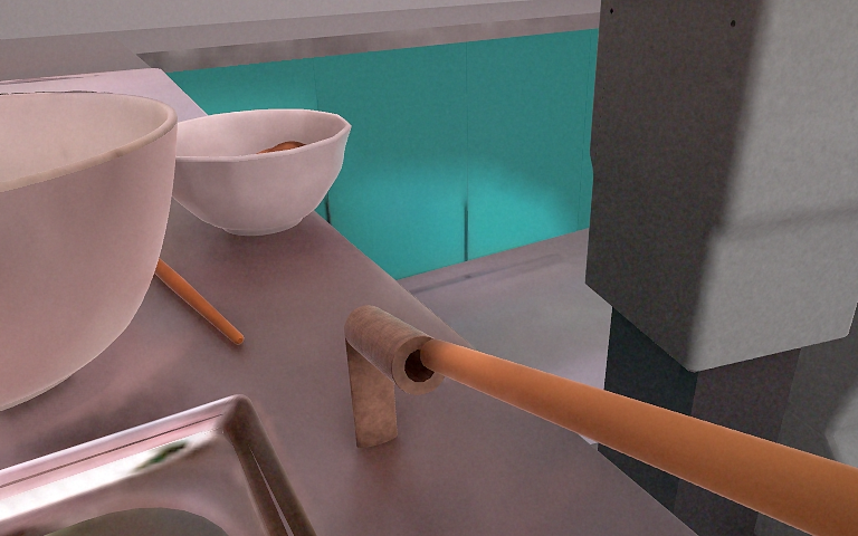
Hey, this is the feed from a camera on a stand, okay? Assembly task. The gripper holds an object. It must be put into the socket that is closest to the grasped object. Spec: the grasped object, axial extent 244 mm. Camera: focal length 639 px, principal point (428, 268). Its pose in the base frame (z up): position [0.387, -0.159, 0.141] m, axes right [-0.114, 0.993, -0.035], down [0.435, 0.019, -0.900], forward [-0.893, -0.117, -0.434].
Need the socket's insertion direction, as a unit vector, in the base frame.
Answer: [-0.83, -0.46, -0.31]
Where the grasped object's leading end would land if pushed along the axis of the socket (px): (430, 352)

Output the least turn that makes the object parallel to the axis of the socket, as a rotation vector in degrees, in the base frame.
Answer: [-2, 4, -1]

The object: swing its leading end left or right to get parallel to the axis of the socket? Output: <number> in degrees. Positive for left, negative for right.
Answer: -1

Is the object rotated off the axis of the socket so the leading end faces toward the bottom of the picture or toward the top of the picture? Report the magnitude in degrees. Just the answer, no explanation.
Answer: 5 degrees down

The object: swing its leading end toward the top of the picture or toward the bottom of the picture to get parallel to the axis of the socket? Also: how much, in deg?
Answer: 5 degrees up
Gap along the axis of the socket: 1.3 mm

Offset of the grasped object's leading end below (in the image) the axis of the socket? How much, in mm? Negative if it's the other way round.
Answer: -2.9

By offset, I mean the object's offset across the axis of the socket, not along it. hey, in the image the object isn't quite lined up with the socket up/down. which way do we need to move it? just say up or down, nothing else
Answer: down
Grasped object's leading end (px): (432, 353)
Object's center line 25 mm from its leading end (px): (480, 371)

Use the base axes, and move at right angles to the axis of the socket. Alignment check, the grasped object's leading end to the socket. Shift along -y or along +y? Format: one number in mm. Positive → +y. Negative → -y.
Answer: -2.2
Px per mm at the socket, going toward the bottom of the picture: 4.3
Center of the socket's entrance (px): (420, 365)
